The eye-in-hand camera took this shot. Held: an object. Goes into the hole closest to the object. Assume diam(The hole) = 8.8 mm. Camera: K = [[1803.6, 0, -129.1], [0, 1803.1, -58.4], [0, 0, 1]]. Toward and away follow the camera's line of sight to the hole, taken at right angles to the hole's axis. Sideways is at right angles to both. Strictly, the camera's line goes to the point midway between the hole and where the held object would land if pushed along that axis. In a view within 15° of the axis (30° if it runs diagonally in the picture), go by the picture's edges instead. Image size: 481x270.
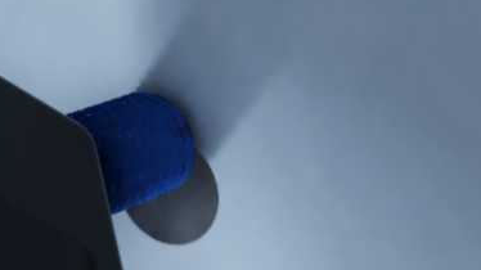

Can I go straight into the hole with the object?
No. Swing the object's tail end 3° toward the bottom of the picture, pivoting on its leading end. Shift the object 3.9 mm toward the bottom of the picture and 2.1 mm to the far side. Then push it straight in.
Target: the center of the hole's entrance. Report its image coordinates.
(166, 189)
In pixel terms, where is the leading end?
(150, 142)
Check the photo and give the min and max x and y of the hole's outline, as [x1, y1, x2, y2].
[118, 134, 216, 244]
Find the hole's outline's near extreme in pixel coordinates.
(209, 168)
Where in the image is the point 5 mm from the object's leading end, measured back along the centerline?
(116, 154)
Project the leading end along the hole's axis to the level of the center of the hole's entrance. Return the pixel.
(162, 136)
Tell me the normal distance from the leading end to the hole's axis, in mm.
4.4 mm
